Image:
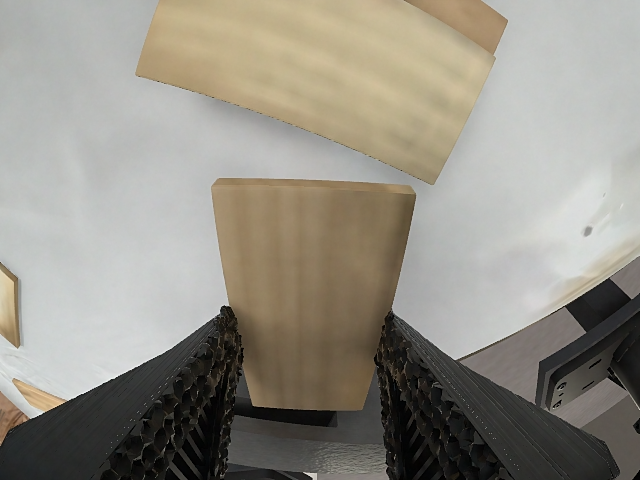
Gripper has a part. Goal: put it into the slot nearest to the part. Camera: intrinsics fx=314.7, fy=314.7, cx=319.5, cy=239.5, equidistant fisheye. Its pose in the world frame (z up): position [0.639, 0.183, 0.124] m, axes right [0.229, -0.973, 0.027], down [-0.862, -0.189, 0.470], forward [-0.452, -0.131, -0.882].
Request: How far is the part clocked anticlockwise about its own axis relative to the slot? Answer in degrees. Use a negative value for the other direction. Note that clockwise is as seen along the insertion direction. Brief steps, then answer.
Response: Across its leading end, its midline runs from (253, 400) to (362, 405)
Matched to the slot, that would run from (253, 401) to (362, 404)
So it's rolled about 1° clockwise
Final answer: -1
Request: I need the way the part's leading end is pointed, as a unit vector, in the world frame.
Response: [-0.98, -0.19, -0.07]
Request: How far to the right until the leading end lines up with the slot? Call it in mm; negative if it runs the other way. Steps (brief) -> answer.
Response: Leading end at (307, 404), slot at (281, 412)
Gap along the axis ≈ 9.4 mm
Pushed straight in, it lands at (303, 414)
Its miss has a component of 21.1 px to the right
Scale that way ≈ 2.22 px/mm
Offset = 21.1 / 2.22 = 9.5 mm
Final answer: -9.5
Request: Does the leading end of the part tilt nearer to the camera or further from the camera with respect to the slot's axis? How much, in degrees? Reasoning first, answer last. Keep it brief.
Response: If it were straight, the part would be seen about 34° from end-on
It's seen about 28° from end-on
Its rear end leans 34 - 28 = 6° nearer to the camera, so its leading end points further from the camera
Final answer: further, 6 deg
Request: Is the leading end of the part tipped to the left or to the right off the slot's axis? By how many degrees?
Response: right, 10 deg
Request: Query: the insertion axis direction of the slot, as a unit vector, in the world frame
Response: [-1.00, 0.00, 0.00]
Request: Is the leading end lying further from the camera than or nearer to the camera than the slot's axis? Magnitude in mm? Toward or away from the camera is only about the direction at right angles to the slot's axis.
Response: further, 2.8 mm
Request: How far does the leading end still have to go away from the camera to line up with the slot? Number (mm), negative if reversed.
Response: -2.8
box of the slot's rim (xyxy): [222, 394, 337, 427]
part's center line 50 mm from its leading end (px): (309, 330)
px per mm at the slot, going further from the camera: 1.8
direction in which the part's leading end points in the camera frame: [-0.04, 0.85, 0.53]
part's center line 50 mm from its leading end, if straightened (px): (338, 325)
